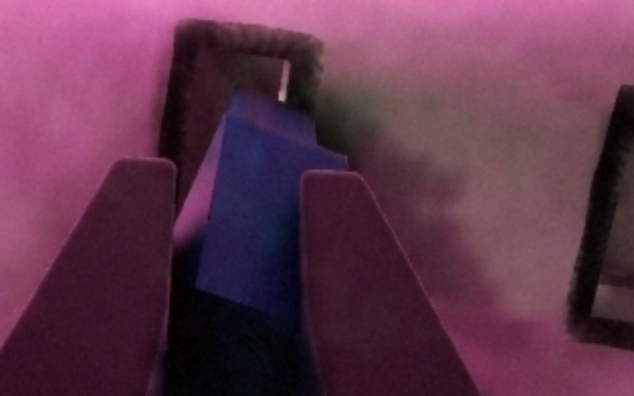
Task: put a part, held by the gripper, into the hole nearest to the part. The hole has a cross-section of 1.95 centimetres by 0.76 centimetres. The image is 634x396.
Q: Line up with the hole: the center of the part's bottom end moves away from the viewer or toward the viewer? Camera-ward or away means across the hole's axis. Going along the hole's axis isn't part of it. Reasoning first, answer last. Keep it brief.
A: Leading end at [230, 198], hole at [228, 169]
Gap along the axis ≈ 1.8 mm
Pushed straight in, it lands at [230, 190]
Its miss has a component of 21.3 px away from the viewer
Scale that way ≈ 11.7 px/mm
Offset = 21.3 / 11.7 = 1.8 mm
Final answer: Toward
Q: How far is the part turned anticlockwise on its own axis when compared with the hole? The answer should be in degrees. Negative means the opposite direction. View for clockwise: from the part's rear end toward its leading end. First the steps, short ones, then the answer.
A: Across its leading end, its midline runs from [192, 184] to [267, 211]
Matched to the hole, that would run from [190, 193] to [270, 202]
So it's rolled about 15° clockwise
Final answer: -15
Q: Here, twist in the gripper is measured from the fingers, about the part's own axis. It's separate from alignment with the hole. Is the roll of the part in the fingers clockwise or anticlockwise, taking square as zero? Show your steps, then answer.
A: Across its leading end, its midline runs from [192, 184] to [267, 211]
Square in the fingers, that would run from [190, 195] to [270, 200]
So it's rolled about 19° clockwise
Final answer: Clockwise
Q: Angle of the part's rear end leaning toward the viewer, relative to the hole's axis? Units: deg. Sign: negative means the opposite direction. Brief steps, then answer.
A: If it were straight, the part would be seen about 19° from end-on
It's seen about 25° from end-on
Its rear end leans 25 - 19 = 6° away from the viewer, so its leading end points toward the viewer
Final answer: -6
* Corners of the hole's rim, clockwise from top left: [196, 46], [292, 59], [258, 285], [167, 274]
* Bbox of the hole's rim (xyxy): [167, 46, 292, 285]
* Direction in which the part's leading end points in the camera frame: [-0.08, -0.44, 0.89]
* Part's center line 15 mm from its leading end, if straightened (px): [229, 267]
